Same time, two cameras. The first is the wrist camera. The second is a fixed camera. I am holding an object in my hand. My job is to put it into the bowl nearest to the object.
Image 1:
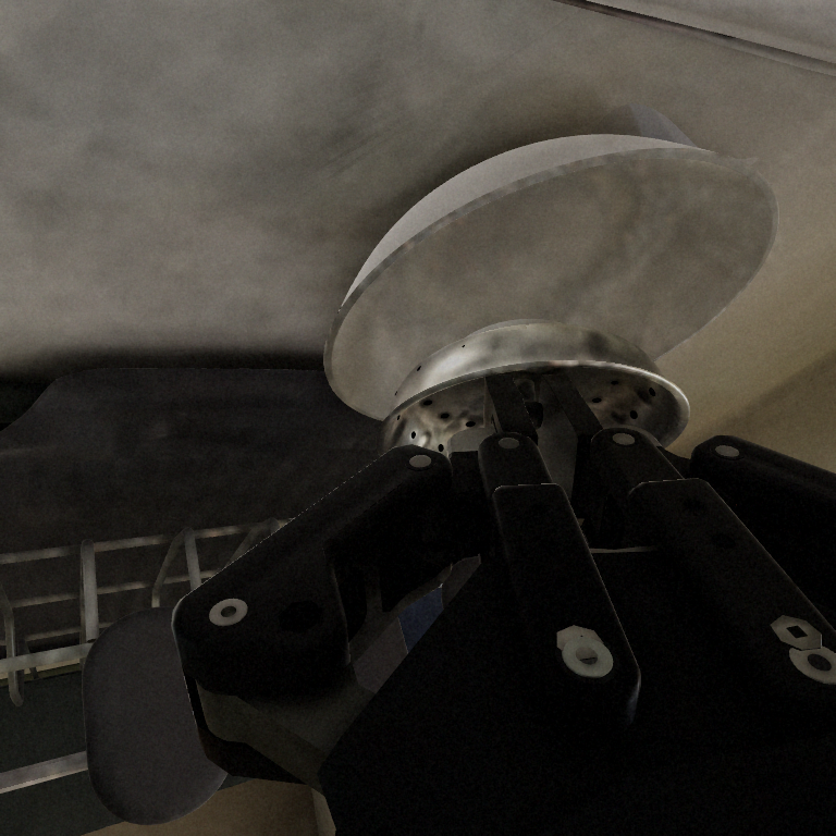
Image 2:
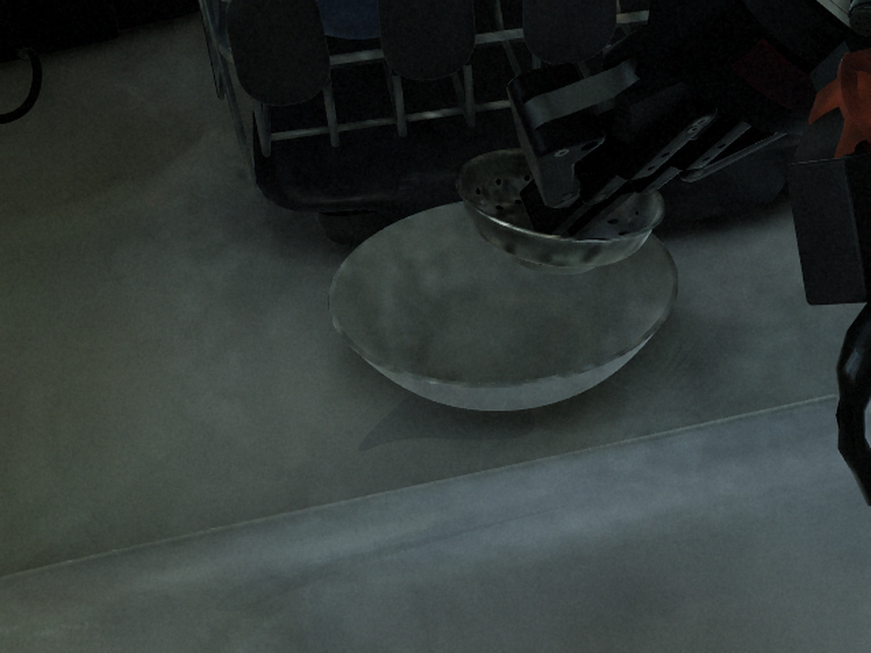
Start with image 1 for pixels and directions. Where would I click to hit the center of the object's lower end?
(516, 358)

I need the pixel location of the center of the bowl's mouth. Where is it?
(543, 327)

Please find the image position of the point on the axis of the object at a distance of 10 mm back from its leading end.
(520, 389)

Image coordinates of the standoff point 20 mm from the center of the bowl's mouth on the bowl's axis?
(565, 384)

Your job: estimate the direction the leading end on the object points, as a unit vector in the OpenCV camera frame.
[-0.04, -0.90, 0.44]

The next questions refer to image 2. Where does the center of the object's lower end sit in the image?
(550, 251)

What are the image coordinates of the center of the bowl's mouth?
(502, 282)

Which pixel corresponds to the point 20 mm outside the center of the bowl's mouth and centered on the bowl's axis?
(499, 239)

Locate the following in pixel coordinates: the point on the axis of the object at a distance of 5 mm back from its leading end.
(552, 239)

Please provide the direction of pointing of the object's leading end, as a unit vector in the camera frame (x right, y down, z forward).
[-0.11, 0.86, 0.50]

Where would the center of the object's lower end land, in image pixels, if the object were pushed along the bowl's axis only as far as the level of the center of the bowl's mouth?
(552, 281)

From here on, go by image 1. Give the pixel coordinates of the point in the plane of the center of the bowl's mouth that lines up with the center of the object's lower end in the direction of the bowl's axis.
(501, 316)

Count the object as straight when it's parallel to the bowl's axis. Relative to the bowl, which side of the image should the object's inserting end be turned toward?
Left

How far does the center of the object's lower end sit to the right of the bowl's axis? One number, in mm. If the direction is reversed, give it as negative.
-10.4

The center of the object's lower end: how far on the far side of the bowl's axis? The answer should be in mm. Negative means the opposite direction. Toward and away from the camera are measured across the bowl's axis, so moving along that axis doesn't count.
-16.6

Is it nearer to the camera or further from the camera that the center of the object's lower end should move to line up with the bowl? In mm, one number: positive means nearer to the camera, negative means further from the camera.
-16.6

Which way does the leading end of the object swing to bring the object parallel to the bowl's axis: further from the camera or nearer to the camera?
Nearer

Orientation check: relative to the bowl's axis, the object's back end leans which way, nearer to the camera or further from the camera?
Nearer
